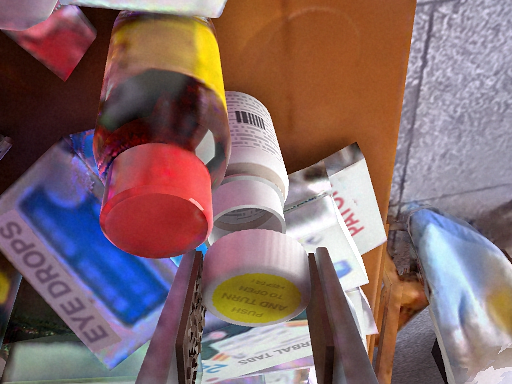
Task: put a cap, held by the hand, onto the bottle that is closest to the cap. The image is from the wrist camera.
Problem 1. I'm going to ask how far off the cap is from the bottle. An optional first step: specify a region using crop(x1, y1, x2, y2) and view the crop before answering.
crop(170, 170, 330, 330)
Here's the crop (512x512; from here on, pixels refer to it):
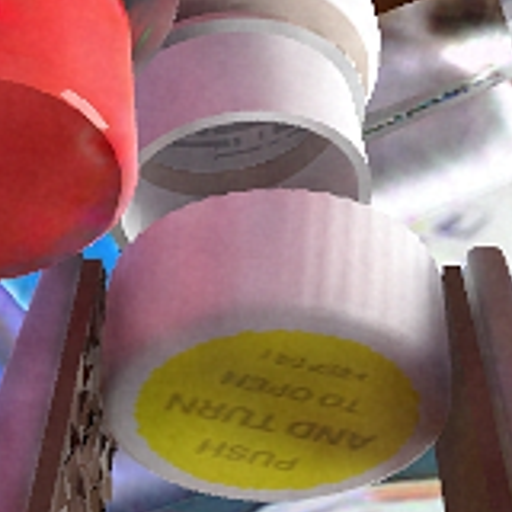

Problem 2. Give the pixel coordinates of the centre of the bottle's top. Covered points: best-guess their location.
(241, 205)

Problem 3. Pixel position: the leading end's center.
(275, 299)

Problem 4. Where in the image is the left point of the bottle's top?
(108, 228)

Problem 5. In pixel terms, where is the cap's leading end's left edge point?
(109, 311)

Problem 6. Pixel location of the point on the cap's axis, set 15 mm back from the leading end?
(277, 415)

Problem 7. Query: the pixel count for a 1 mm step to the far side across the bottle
5.6

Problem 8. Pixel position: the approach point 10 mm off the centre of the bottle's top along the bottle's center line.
(252, 272)

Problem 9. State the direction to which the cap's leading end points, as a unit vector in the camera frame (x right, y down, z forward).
[-0.01, -0.69, 0.72]

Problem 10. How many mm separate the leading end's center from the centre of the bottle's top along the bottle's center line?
12.3 mm

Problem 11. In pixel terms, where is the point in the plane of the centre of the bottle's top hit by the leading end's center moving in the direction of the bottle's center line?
(260, 216)

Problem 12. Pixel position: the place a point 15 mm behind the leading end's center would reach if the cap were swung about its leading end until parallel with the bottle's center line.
(295, 414)

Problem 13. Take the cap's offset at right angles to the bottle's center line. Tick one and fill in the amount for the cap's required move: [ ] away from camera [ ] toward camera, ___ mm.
Toward camera, 2.6 mm

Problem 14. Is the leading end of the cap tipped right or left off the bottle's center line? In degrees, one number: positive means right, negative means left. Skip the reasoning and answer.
7

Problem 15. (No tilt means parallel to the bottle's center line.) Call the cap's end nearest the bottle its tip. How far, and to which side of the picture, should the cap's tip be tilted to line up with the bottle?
7° to the left

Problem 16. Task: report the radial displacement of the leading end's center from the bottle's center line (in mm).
3.3 mm
